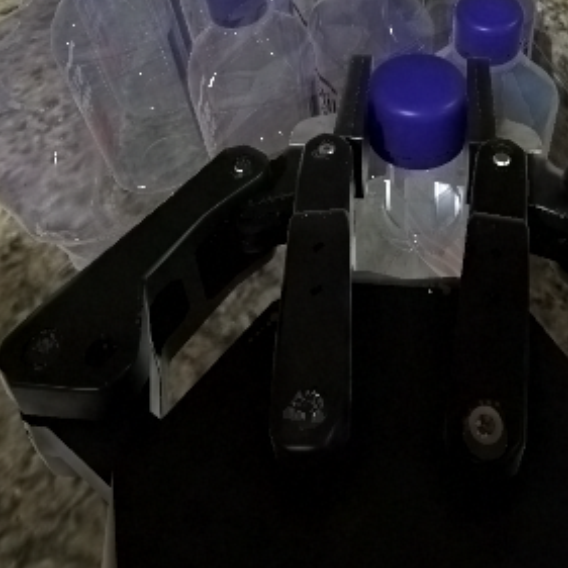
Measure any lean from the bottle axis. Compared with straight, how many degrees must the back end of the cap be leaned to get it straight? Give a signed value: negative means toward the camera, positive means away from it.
-9°
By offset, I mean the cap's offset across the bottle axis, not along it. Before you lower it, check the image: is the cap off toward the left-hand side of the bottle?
Yes
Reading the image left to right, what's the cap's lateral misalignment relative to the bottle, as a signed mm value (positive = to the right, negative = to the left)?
-1.7 mm
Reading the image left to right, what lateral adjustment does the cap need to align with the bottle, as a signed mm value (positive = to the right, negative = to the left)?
+1.7 mm
